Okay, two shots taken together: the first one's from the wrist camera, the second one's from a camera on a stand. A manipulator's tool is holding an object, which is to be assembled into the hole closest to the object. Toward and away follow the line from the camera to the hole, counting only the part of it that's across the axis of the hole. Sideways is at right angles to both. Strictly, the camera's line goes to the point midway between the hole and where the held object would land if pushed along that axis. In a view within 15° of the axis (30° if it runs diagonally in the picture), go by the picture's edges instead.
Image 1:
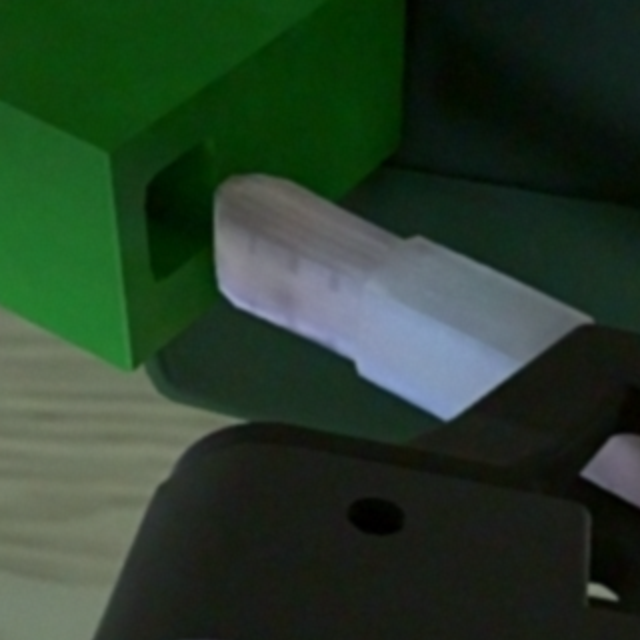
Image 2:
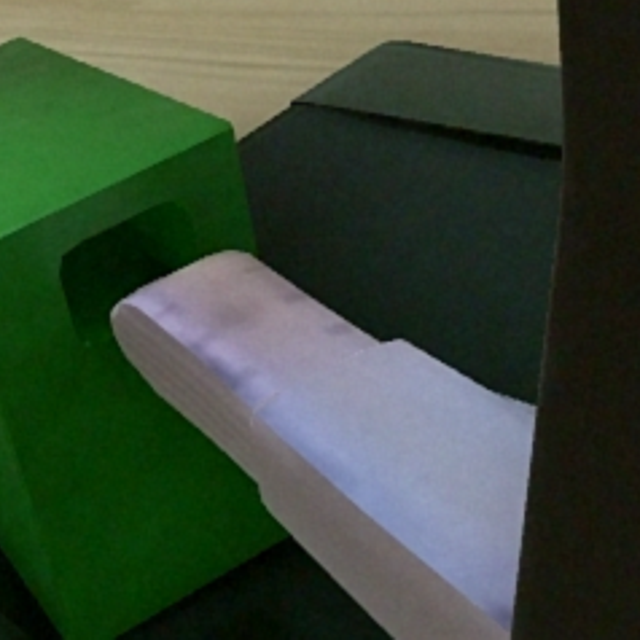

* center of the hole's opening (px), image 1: x=183, y=210
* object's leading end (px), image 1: x=225, y=225
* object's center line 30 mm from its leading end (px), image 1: x=457, y=338
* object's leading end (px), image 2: x=170, y=298
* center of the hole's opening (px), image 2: x=132, y=272
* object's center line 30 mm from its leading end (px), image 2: x=431, y=502
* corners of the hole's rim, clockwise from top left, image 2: x=53, y=254, x=185, y=190, x=206, y=289, x=80, y=353
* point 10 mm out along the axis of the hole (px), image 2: x=196, y=317
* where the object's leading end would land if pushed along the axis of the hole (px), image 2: x=137, y=274
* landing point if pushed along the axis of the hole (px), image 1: x=186, y=205

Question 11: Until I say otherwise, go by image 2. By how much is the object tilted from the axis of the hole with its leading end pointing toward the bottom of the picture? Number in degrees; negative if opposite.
-2

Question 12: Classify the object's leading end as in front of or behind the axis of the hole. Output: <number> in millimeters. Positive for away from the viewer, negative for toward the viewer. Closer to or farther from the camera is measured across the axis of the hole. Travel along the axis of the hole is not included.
0.6

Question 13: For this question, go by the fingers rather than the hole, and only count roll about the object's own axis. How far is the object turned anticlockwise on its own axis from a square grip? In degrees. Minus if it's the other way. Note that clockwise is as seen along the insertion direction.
14
